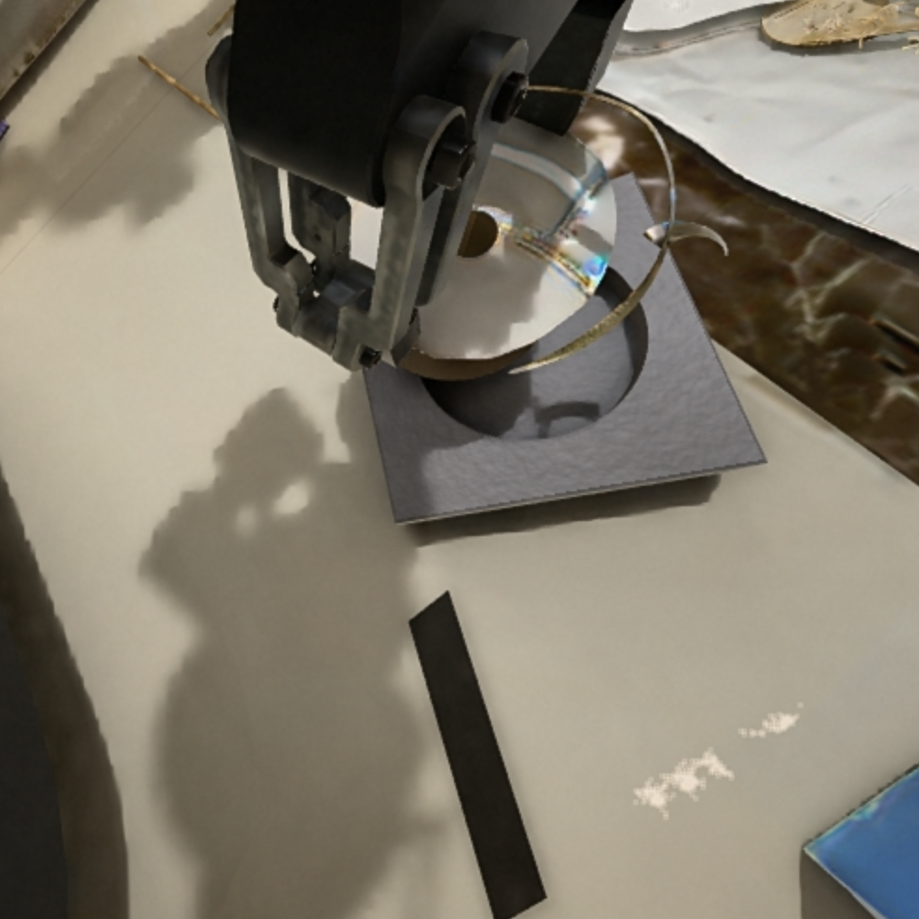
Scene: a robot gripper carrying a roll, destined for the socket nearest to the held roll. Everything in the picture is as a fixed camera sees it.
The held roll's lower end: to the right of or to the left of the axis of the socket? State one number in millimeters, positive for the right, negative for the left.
-27.2
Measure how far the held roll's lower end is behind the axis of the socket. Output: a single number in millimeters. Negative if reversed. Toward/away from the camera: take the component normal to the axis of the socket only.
17.8
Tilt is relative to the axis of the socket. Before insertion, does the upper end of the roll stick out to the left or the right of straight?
right
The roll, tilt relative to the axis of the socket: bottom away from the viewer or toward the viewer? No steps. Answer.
away
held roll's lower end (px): [454, 286]
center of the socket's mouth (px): [521, 339]
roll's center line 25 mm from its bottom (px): [463, 258]
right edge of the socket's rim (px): [650, 345]
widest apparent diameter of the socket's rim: 234 px
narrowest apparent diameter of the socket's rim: 191 px
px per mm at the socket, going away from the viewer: 2.4
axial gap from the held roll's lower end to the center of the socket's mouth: 8.3 mm
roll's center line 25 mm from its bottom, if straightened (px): [454, 250]
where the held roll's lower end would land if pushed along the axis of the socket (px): [454, 296]
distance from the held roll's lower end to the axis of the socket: 32.5 mm
